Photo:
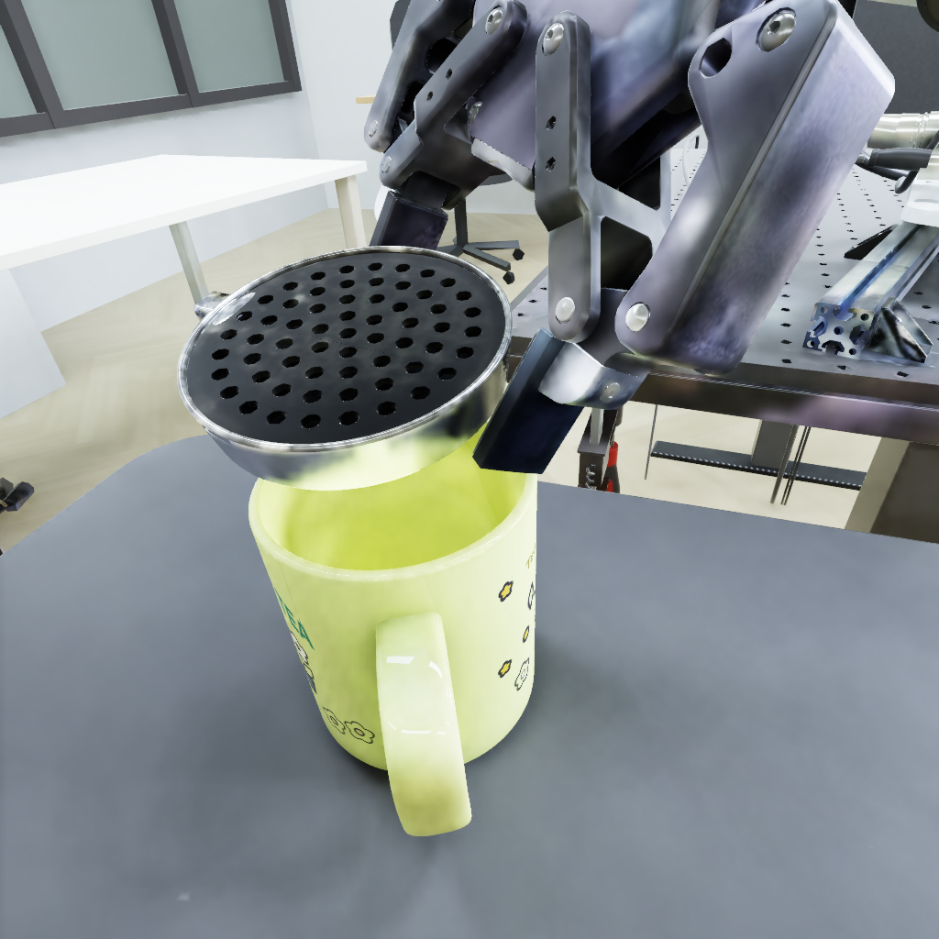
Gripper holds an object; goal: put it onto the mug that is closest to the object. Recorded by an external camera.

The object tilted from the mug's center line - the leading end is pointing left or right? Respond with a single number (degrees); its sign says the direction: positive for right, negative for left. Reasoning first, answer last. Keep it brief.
Leading end at [361, 380]
10 mm back along its center line: [353, 352]
If it were straight, that would be at [355, 348]
The difference has a component of 2.7 px left
At about 3.6 px/mm, that's 2.7 / 3.6 = 0.8 mm
Its top leans asin(0.8 / 10) = 5° that way, so its leading end points right
So: +5
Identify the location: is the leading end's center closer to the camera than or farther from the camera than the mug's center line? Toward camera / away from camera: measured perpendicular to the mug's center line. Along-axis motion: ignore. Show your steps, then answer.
Leading end at [361, 380], mug at [394, 474]
Gap along the axis ≈ 25.7 mm
Pushed straight on, it lands at [374, 452]
Its miss has a component of 24.3 px farther from the camera
Scale that way ≈ 1.81 px/mm
Offset = 24.3 / 1.81 = 13.4 mm
So: Farther
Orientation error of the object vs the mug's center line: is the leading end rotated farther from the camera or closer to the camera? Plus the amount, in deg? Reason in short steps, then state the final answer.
If it were straight, the object would be seen about 64° from end-on
It's seen about 53° from end-on
Its top leans 64 - 53 = 11° closer to the camera, so its leading end points farther from the camera
So: Farther, 11°
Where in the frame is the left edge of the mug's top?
[246, 499]
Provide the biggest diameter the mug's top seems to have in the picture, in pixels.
292 px
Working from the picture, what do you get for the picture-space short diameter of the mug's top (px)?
169 px
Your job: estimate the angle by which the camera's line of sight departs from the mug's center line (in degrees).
55°
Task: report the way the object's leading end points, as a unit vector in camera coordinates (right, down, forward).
[0.09, 0.67, 0.74]
